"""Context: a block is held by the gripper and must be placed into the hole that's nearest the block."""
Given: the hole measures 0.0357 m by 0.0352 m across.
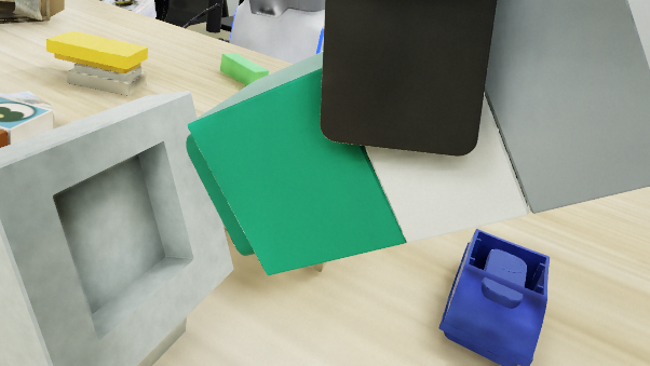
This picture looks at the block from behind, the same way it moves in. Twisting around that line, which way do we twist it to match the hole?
Clockwise.

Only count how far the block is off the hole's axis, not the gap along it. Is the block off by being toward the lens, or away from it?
Toward the lens, 3.6 mm.

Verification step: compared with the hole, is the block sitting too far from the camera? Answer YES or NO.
NO

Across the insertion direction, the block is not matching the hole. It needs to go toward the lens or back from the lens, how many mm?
Back from the lens, 3.6 mm.

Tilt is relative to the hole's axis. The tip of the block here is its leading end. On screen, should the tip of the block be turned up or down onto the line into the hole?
up

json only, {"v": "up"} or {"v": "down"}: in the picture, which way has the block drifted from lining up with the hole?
{"v": "up"}
